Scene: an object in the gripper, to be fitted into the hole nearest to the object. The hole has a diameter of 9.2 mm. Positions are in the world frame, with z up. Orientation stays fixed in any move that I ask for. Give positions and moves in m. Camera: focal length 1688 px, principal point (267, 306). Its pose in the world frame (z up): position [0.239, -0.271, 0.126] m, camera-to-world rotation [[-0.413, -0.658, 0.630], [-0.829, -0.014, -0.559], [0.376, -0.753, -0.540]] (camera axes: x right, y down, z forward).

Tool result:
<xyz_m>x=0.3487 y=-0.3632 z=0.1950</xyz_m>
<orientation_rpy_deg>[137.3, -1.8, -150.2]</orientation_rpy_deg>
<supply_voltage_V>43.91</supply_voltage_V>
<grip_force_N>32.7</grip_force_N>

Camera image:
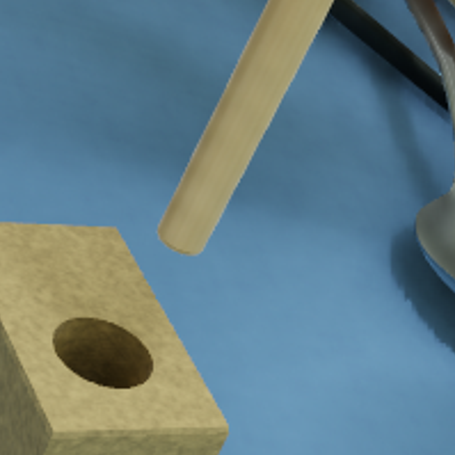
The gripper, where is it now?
x=0.3487 y=-0.3632 z=0.1950

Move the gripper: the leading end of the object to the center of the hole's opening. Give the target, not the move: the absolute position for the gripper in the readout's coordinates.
x=0.3499 y=-0.3616 z=0.1818
